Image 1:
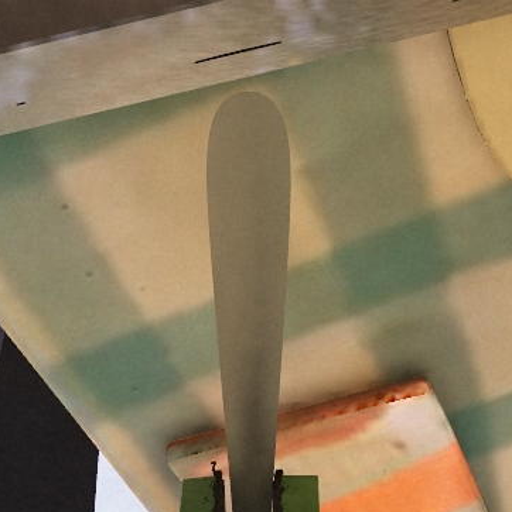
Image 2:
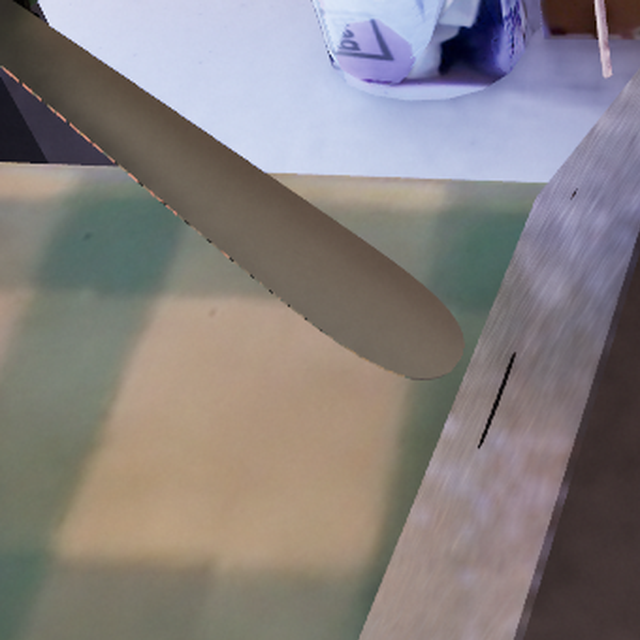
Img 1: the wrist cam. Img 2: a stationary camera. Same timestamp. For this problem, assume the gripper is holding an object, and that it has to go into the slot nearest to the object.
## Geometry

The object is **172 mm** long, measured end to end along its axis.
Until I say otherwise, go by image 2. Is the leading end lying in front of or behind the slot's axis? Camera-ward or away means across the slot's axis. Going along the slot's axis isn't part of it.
in front
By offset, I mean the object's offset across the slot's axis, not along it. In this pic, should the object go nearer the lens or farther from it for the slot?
Farther
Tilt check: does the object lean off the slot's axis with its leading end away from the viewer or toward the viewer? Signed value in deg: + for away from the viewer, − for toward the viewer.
-12
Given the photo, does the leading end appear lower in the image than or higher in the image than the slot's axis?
higher
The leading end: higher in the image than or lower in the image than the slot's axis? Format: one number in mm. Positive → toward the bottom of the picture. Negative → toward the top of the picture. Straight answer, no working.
-1.3
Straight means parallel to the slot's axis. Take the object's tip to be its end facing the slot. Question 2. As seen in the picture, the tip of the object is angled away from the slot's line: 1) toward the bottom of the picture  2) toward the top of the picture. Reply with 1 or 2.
1
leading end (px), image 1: (247, 91)
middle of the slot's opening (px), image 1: (237, 52)
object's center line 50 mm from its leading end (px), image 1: (250, 359)
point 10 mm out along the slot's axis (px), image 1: (250, 106)
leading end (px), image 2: (456, 364)
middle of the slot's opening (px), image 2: (498, 397)
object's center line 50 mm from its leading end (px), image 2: (141, 142)
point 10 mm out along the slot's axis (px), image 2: (433, 363)
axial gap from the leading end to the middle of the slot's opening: 7.7 mm
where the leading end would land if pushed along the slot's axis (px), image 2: (506, 390)
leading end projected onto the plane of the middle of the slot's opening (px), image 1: (238, 48)
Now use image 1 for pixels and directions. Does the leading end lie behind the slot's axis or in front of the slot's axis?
in front
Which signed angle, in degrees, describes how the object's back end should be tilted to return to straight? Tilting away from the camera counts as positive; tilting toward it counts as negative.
-6°
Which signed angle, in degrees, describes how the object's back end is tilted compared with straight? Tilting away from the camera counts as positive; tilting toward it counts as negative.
+6°
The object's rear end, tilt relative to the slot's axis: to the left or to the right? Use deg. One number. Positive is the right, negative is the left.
-13
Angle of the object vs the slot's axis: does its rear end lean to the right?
no
